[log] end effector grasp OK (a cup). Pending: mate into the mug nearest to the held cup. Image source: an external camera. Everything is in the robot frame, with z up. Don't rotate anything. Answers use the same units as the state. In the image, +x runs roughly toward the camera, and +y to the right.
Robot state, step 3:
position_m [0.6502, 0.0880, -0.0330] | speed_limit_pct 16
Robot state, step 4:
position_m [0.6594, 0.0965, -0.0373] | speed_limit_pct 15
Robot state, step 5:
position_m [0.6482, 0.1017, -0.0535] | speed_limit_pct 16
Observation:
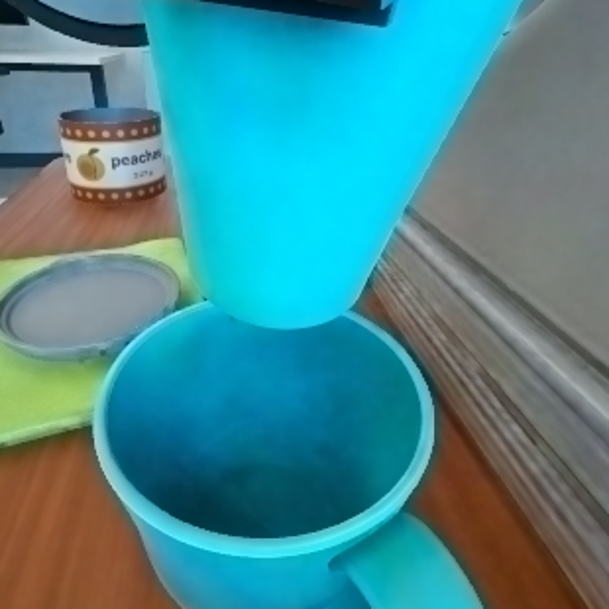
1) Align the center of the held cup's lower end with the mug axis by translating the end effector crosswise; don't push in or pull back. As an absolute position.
[0.6540, 0.1007, -0.0535]
